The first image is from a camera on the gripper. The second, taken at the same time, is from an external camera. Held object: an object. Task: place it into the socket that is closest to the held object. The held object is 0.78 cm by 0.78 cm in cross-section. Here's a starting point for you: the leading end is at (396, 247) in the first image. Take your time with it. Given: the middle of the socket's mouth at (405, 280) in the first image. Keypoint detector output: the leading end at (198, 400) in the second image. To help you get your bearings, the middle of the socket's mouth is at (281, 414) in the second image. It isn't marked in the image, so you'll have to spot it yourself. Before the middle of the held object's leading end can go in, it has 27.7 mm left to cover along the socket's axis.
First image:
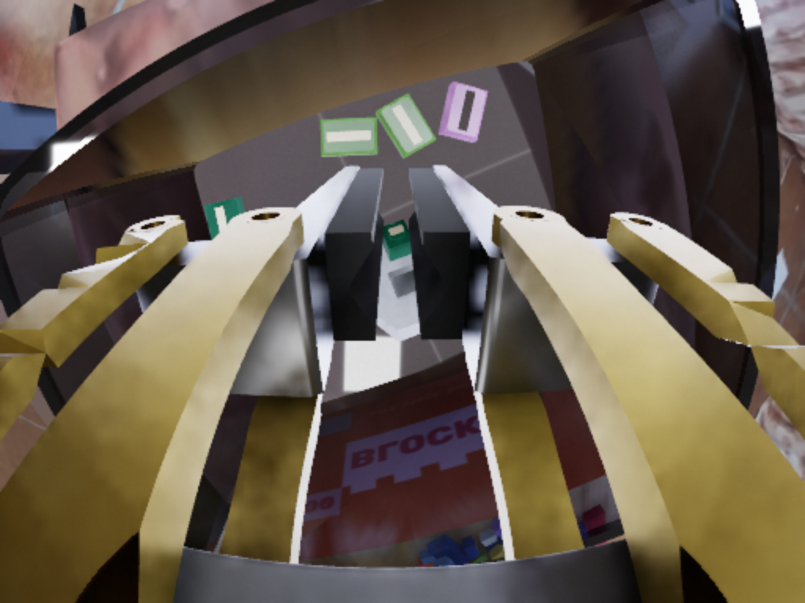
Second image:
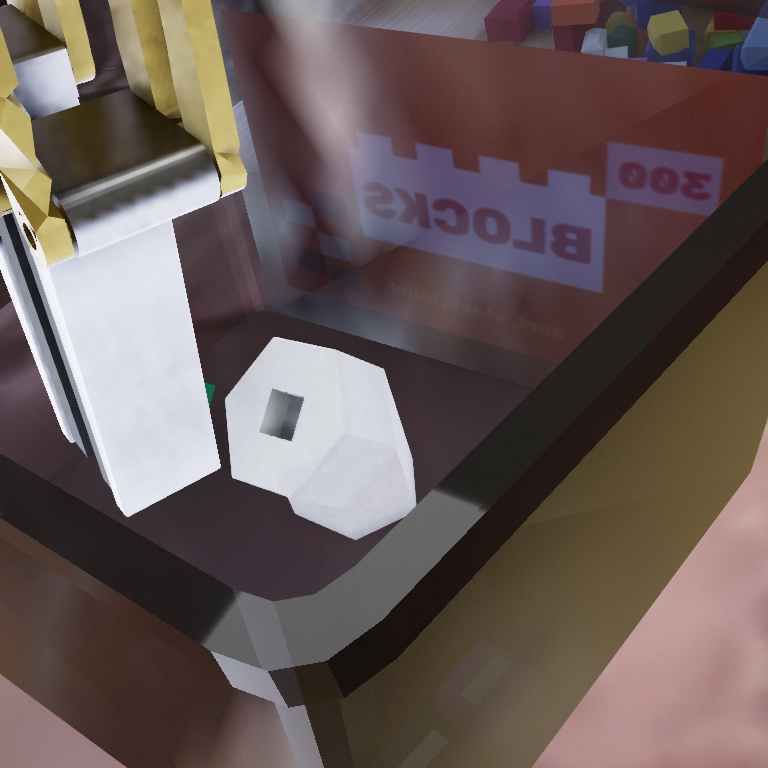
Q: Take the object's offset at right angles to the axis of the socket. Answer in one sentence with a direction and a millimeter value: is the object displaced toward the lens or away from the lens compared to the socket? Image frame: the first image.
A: It is displaced 1.5 mm away from the lens.

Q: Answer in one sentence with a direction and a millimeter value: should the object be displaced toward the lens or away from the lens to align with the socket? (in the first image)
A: It should be displaced 1.5 mm toward the lens.

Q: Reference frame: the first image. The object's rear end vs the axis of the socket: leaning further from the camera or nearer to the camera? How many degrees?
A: 1° further

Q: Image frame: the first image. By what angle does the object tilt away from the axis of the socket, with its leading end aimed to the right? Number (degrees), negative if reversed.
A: -1

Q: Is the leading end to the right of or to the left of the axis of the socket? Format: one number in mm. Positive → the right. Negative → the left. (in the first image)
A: -2.4

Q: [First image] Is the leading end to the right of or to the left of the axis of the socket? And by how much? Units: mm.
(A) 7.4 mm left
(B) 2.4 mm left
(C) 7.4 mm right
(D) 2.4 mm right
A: B
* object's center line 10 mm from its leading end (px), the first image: (396, 233)
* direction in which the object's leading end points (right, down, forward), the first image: [0.00, 0.31, 0.95]
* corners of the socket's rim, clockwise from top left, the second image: (272, 388), (304, 396), (291, 441), (259, 432)
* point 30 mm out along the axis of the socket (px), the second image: (188, 386)
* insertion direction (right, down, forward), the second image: [0.59, 0.23, 0.78]
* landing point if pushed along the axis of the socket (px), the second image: (284, 425)
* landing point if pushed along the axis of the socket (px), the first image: (399, 277)

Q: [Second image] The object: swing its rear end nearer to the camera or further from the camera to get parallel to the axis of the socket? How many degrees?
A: 1° nearer

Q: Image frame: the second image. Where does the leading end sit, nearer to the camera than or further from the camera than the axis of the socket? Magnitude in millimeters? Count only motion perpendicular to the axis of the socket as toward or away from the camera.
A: 1.8 mm nearer

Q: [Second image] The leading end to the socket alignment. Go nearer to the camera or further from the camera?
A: further
